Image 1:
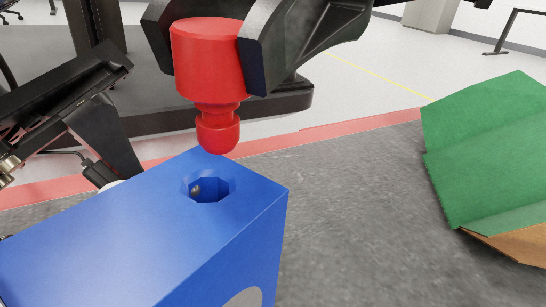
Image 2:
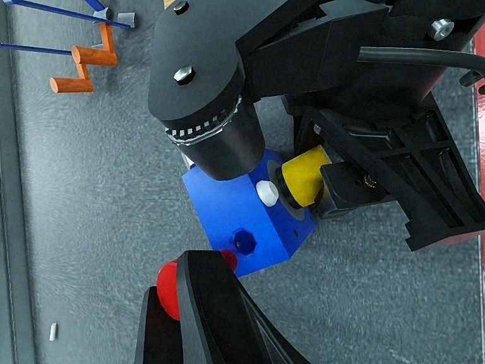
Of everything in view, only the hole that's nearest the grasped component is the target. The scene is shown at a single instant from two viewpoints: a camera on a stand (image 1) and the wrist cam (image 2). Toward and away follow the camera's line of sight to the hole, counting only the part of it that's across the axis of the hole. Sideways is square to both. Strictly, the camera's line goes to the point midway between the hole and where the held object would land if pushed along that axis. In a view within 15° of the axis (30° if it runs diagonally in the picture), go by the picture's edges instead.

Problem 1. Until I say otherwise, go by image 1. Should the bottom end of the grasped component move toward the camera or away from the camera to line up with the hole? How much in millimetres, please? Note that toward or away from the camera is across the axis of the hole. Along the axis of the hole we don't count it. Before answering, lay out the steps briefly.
Image 1: leading end at (218, 146), hole at (208, 184)
Image 2: leading end at (229, 259), hole at (242, 243)
Let g be the gap along the axis, d the offset away from image 1's camera, and s the offset to the right in image 1
s ≈ 4.6 mm
In image 1 it looks 14.6 mm out along the axis: 0.78 g + 0.62 d - 0.01 s = 14.6
In image 2 it looks 12.1 mm out along the axis: 0.56 g - 0.54 d + 0.63 s = 12.1
Solving: g = 17.7 mm, d = 1.3 mm
So: Toward, 1.3 mm
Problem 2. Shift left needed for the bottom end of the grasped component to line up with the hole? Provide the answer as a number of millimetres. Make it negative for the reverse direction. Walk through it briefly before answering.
Leading end at (218, 146), hole at (208, 184)
Gap along the axis ≈ 17.7 mm
Pushed straight in, it lands at (219, 182)
Its miss has a component of 11.3 px right
Scale that way ≈ 2.46 px/mm
Offset = 11.3 / 2.46 = 4.6 mm
So: 4.6
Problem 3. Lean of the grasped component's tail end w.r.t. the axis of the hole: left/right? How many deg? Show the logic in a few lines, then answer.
Leading end at (218, 146)
30 mm back along its center line: (216, 70)
If it were straight, that would be at (217, 69)
The difference has a component of 1.5 px left
At about 3.07 px/mm, that's 1.5 / 3.07 = 0.5 mm
Its tail end leans asin(0.5 / 30) = 1° that way, so its leading end points right
So: Left, 1°
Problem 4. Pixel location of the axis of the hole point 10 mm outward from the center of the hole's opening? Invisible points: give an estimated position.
(207, 164)
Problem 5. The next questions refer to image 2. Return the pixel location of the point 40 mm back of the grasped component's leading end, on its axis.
(181, 288)
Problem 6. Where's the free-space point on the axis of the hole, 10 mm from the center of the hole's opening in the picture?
(235, 248)
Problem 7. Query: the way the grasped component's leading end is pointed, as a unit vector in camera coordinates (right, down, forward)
[0.51, -0.02, 0.86]
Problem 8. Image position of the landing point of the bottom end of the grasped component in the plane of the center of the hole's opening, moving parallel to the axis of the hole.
(243, 250)
